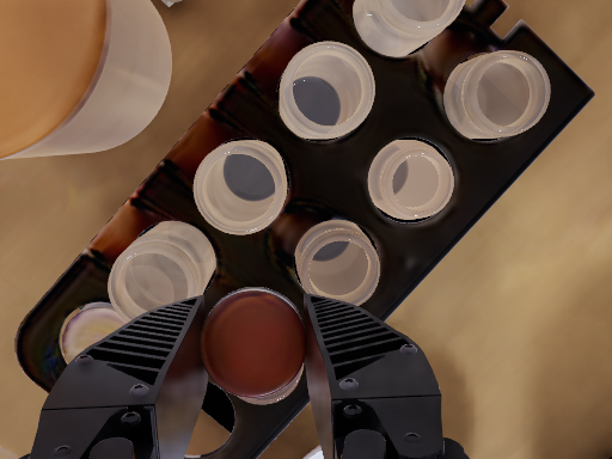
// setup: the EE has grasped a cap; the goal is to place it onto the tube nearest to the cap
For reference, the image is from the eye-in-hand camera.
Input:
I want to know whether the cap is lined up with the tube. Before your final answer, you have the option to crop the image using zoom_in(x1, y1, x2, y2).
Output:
zoom_in(100, 149, 410, 459)
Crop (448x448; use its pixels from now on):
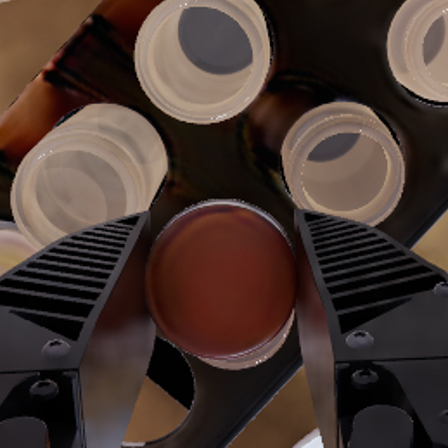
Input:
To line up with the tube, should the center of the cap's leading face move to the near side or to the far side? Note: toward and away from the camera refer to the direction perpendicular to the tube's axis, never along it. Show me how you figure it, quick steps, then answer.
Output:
Leading end at [223, 273], tube at [233, 316]
Gap along the axis ≈ 13.6 mm
Pushed straight on, it lands at [225, 254]
Its miss has a component of 60.3 px to the near side
Scale that way ≈ 4.34 px/mm
Offset = 60.3 / 4.34 = 13.9 mm
So: far side
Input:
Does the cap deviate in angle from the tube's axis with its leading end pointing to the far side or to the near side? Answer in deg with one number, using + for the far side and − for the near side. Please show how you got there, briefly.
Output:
Leading end at [223, 273]
10 mm back along its center line: [221, 279]
If it were straight, that would be at [221, 289]
The difference has a component of 9.8 px to the near side
At about 4.92 px/mm, that's 9.8 / 4.92 = 2.0 mm
Its back end leans asin(2.0 / 10) = 12° that way, so its leading end points to the far side
So: 12
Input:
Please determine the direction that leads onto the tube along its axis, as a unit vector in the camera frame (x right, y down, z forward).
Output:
[-0.04, -0.14, 0.99]
